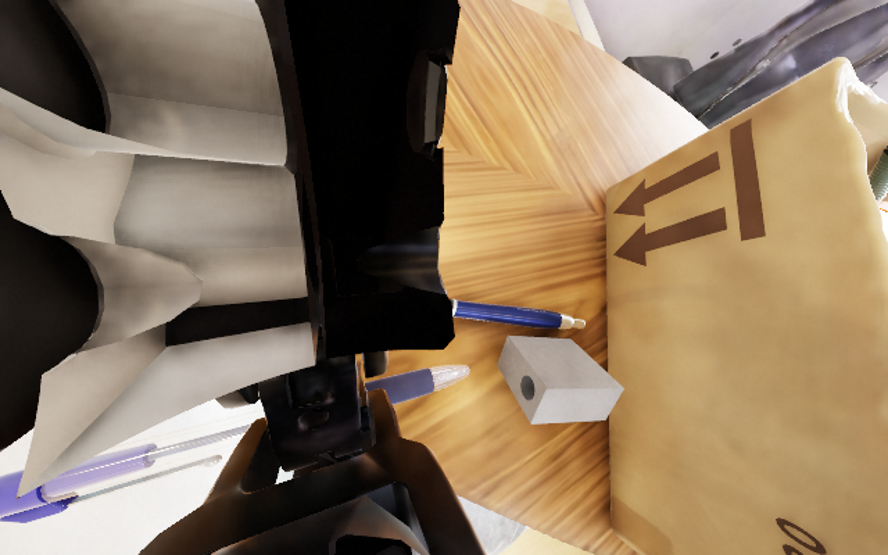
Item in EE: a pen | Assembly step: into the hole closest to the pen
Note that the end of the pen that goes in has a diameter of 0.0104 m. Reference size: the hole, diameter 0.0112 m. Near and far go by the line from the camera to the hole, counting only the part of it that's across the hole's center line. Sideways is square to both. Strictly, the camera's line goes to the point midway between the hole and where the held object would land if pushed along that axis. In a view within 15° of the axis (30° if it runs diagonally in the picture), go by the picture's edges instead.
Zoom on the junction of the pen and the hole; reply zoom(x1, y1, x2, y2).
zoom(370, 240, 600, 470)
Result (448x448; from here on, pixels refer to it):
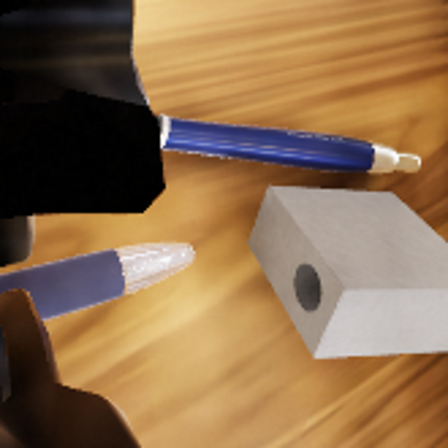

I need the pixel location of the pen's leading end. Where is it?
[190, 252]

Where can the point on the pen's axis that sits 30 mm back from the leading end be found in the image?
[58, 287]

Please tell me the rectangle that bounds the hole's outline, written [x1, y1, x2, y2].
[294, 262, 321, 312]

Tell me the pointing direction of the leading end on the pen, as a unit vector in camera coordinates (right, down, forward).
[0.92, -0.10, 0.38]

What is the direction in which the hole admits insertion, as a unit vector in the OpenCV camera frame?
[0.95, 0.11, 0.28]

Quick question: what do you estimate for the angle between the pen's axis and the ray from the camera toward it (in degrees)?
66 degrees

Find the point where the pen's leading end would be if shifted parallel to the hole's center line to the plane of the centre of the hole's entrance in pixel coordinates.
[311, 254]

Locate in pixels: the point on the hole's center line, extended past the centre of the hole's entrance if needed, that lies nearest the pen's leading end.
[186, 287]

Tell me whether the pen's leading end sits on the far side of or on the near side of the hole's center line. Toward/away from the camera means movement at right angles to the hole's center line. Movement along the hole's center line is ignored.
Near side

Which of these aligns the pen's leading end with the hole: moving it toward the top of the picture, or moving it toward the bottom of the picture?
Down

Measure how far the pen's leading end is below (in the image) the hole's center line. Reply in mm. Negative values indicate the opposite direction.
-7.4

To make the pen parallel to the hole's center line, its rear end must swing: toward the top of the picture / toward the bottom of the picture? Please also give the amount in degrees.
Up, 14 degrees

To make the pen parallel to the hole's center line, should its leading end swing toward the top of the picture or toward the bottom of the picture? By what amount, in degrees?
Down, 14 degrees

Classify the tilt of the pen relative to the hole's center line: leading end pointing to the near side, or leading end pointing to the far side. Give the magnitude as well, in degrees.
Far side, 2 degrees
